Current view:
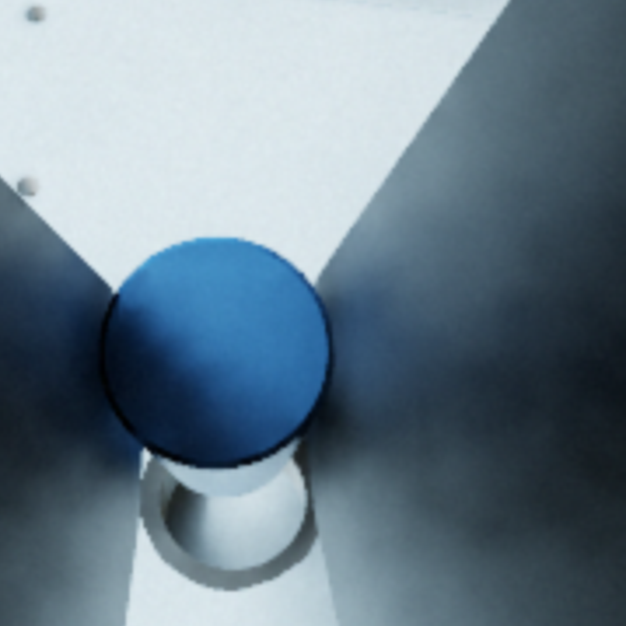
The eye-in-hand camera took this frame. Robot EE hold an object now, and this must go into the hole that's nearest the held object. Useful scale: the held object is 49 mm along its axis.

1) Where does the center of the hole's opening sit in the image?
(232, 497)

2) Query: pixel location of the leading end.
(225, 425)

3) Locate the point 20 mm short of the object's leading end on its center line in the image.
(222, 403)

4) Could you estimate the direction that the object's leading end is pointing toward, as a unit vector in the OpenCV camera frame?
[0.07, 0.12, 0.99]

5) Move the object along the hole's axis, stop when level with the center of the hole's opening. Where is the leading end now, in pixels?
(229, 461)

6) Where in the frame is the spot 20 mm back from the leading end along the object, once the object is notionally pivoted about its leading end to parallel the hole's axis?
(216, 343)

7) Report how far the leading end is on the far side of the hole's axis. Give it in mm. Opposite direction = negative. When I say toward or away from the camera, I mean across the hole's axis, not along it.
4.6

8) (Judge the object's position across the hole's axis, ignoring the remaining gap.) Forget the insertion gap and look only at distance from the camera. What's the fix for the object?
Move it toward the camera.

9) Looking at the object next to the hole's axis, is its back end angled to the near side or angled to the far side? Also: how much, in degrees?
16.8° to the near side

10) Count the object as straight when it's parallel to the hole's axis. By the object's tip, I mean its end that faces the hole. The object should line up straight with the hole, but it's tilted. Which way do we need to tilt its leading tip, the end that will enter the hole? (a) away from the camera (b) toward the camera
b
